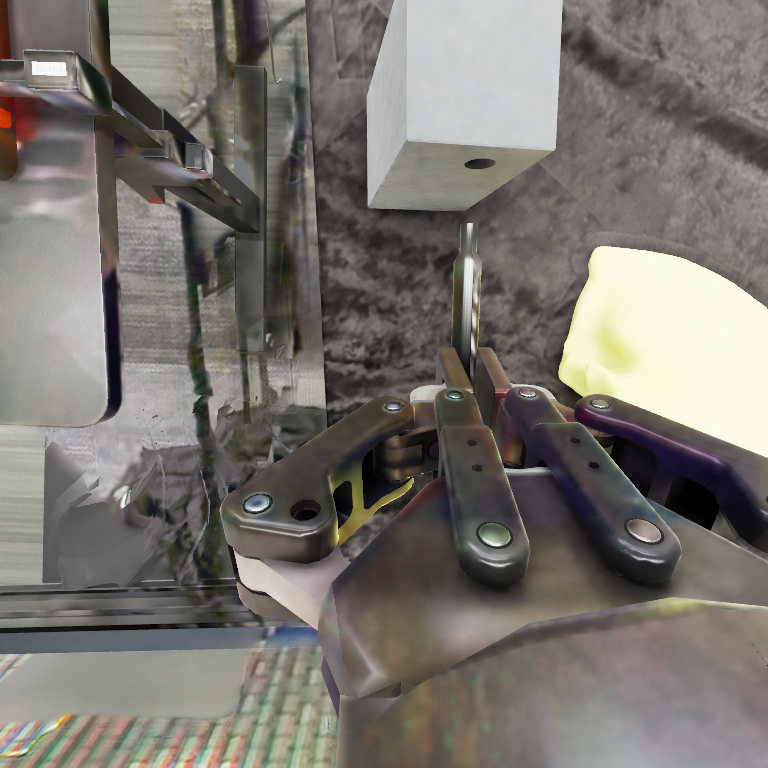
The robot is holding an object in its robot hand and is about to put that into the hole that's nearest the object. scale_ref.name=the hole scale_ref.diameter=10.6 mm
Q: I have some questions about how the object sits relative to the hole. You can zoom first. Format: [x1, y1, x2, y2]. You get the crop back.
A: [370, 140, 590, 360]
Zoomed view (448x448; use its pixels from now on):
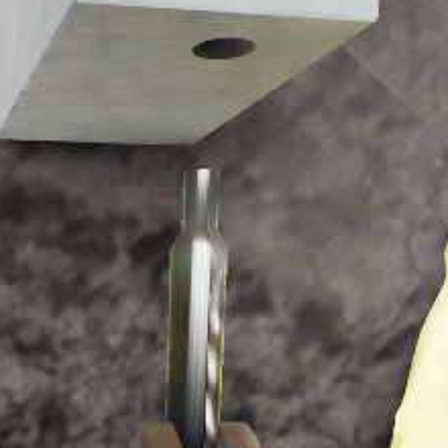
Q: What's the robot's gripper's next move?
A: Tilt the object's back end 4 degrees nearer to the camera, pivoting on its leading end. Shift the object 3 mm to the right and 2 mm nearer to the camera. Then slide it straight in.
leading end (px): [201, 171]
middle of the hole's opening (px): [223, 48]
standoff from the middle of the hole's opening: 19 mm
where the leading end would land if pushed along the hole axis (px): [204, 54]
